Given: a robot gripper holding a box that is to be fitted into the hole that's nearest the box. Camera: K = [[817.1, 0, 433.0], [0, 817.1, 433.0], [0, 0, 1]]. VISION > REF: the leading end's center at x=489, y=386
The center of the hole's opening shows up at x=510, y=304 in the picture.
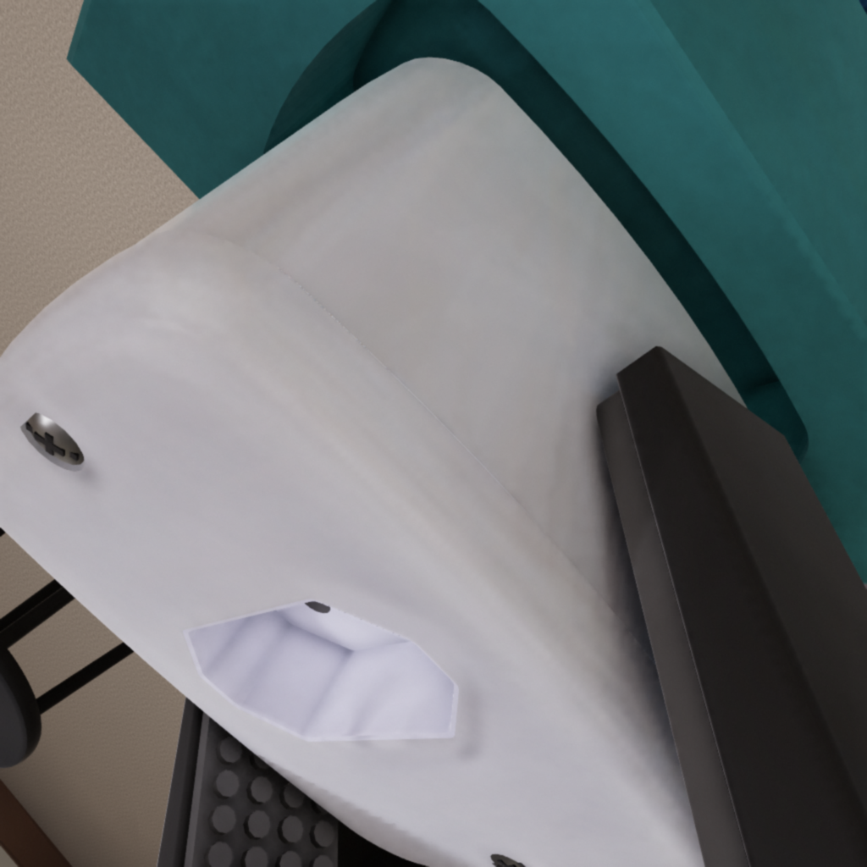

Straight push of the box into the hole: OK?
No. Swing the box's rear end 3° left and 15° away from the camera, pivoting on its leading end. Shift the box 0.0046 m left and 0.0005 m toward the camera. Then push it straight in.
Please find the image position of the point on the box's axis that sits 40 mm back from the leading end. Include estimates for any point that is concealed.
x=345, y=621
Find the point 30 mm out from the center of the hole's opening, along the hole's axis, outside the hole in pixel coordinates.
x=389, y=459
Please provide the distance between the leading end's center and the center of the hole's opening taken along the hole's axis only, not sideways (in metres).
0.0125 m
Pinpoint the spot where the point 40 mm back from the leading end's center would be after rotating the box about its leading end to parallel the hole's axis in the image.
x=307, y=630
